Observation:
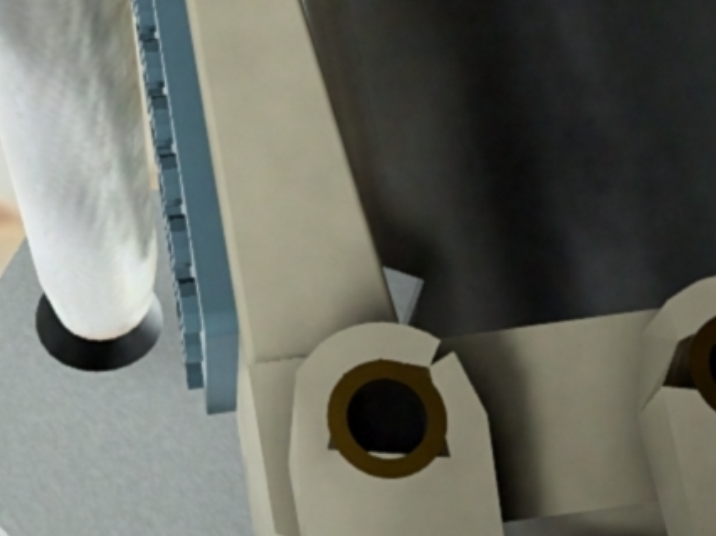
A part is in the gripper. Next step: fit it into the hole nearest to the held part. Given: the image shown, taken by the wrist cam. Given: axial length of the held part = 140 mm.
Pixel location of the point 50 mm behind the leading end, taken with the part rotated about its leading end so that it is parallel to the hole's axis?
(102, 2)
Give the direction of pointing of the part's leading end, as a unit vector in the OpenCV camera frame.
[0.07, 0.57, 0.82]
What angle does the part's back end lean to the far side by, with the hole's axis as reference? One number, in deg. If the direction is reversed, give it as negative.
-11
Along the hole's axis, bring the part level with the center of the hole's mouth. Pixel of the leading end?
(102, 374)
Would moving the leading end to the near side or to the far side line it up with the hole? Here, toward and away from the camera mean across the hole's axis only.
Far side
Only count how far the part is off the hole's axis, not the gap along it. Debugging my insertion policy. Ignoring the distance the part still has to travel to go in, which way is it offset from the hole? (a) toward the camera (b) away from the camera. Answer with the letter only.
a
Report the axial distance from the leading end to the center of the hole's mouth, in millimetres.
17.6 mm
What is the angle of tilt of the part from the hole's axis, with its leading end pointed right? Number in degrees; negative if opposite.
+5
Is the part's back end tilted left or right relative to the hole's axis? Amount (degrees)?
Left, 5 degrees
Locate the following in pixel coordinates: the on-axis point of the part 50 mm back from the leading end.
(59, 74)
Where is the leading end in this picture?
(102, 295)
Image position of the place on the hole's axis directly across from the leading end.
(96, 235)
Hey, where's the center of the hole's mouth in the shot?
(97, 315)
